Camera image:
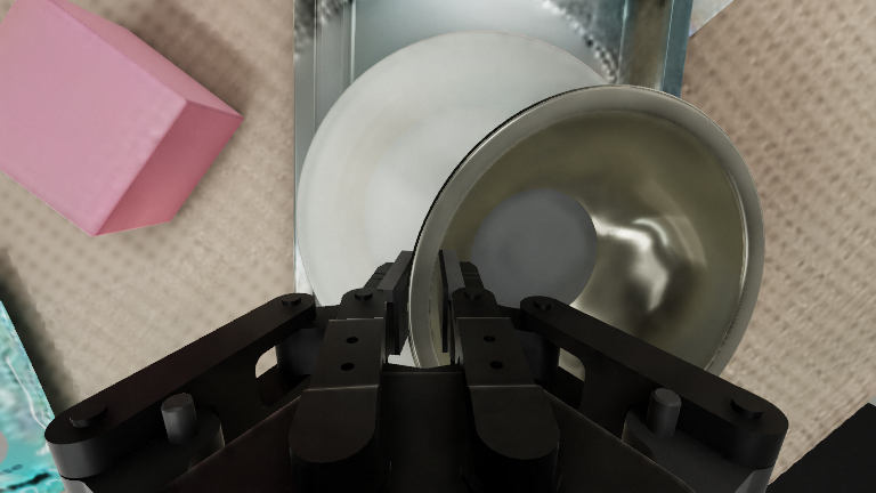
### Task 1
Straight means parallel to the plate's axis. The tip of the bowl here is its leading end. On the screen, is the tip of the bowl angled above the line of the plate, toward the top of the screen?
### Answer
Yes

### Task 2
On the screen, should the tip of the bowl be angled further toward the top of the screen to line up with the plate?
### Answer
No

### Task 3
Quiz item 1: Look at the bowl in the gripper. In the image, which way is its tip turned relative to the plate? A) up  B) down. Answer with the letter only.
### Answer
A

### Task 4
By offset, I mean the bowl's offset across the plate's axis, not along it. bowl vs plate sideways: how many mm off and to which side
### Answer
23.4 mm, right

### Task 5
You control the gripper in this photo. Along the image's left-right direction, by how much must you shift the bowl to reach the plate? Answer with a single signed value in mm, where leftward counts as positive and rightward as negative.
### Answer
+23.4 mm

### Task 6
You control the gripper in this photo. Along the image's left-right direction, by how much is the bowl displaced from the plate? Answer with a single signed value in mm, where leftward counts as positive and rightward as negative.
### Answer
-23.4 mm

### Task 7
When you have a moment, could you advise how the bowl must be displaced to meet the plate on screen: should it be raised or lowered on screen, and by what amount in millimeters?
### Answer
Raised, 12.2 mm

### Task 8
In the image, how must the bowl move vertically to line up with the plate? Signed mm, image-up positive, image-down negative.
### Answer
+12.2 mm

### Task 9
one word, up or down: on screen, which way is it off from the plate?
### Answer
down

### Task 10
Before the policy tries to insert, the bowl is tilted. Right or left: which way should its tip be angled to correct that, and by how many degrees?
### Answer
Right, 11 degrees

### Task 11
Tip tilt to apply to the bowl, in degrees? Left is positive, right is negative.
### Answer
-11°

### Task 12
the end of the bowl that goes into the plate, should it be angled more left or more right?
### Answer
right
